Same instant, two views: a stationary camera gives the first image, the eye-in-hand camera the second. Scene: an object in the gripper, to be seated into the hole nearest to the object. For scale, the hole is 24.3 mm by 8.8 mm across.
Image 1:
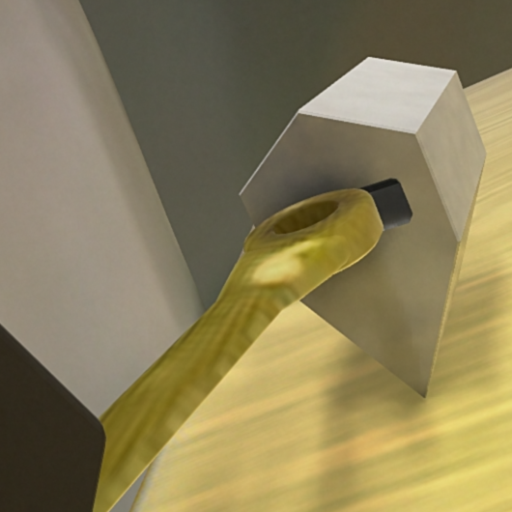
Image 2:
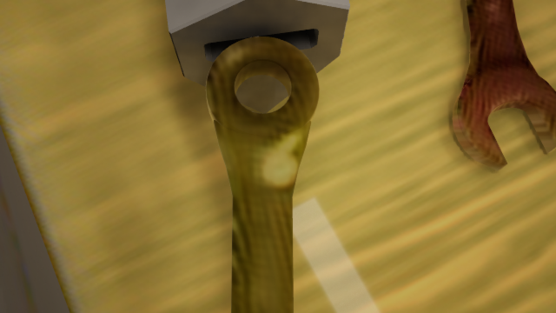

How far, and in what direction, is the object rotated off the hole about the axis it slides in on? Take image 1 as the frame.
3 degrees clockwise
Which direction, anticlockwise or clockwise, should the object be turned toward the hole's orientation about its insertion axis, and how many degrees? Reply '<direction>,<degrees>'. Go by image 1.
anticlockwise,3
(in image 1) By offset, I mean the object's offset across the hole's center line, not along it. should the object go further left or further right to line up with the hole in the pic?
further right
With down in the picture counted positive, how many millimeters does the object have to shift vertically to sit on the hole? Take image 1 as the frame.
2.1 mm
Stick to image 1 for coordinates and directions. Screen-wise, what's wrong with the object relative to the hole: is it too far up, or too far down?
It's too far up on the screen.
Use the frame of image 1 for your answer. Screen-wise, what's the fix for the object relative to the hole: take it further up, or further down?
Take it further down on the screen.
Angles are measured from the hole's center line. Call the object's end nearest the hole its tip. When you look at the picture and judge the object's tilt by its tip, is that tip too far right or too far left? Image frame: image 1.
The tip is too far right.
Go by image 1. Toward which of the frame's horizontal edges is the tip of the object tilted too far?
Toward the top edge
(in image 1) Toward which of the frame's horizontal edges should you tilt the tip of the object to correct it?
Toward the bottom edge
